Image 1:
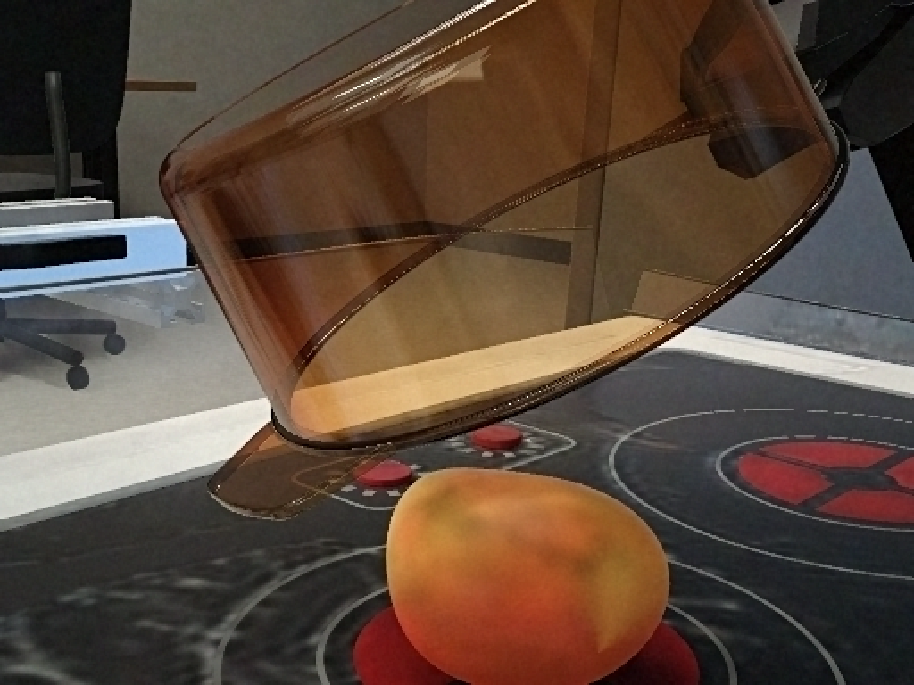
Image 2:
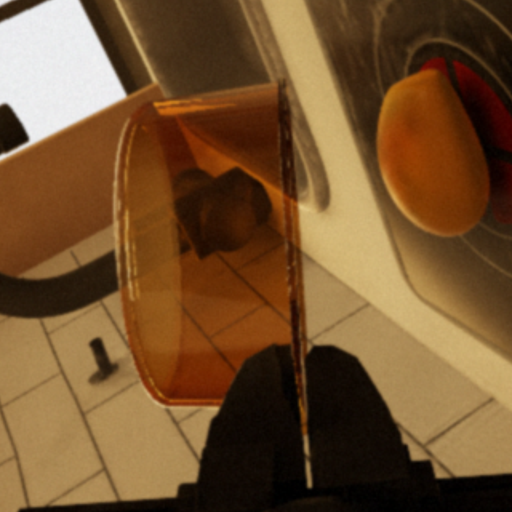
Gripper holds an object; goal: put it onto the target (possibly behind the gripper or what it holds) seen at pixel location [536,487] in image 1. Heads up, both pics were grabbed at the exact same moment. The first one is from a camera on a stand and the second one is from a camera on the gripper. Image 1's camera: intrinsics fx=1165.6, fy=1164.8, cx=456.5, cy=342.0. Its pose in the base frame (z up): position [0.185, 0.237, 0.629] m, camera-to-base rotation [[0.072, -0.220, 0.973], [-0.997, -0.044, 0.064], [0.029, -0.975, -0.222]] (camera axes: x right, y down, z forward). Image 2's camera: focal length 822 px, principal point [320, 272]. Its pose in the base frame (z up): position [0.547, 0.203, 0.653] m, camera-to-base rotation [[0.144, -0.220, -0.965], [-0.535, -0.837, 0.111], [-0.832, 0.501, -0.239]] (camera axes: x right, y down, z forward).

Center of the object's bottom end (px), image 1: [545, 271]
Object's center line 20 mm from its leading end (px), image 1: [479, 143]
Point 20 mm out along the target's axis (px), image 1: [543, 352]
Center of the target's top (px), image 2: [396, 189]
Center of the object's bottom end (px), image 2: [298, 245]
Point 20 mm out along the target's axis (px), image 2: [334, 225]
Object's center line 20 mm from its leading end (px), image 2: [220, 251]
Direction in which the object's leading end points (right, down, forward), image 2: [1.00, -0.07, 0.00]
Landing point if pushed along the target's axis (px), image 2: [396, 188]
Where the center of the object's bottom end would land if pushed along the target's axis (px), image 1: [535, 486]

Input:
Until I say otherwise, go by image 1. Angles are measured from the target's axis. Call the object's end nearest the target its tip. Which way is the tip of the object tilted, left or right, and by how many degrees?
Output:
Right, 28 degrees

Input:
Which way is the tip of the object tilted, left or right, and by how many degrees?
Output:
Right, 28 degrees

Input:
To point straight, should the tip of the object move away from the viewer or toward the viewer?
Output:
toward

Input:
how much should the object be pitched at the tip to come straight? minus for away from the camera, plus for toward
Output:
+11°
